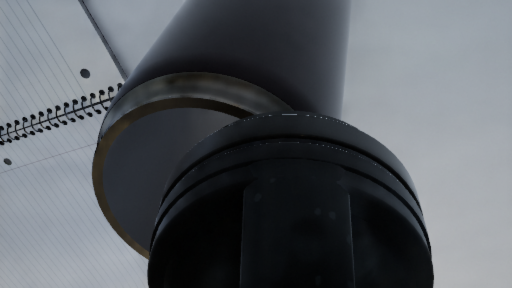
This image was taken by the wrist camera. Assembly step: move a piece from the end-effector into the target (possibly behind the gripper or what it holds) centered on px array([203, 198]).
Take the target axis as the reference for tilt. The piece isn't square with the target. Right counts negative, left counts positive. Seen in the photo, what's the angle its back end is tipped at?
-7°
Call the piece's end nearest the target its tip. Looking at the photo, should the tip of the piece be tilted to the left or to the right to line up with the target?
To the right.
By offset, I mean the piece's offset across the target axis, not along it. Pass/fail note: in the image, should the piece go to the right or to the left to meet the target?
To the left
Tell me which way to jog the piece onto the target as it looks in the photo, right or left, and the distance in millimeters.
Left, 27 millimeters
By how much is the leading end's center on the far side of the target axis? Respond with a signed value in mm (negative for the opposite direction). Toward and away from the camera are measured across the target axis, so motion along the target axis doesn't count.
-13
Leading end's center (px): [288, 205]
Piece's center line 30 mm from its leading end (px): [288, 277]
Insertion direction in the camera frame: [0.16, -0.54, 0.82]
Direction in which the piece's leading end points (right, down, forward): [0.05, -0.57, 0.82]
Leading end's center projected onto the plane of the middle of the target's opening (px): [291, 192]
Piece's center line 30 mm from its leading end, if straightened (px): [275, 274]
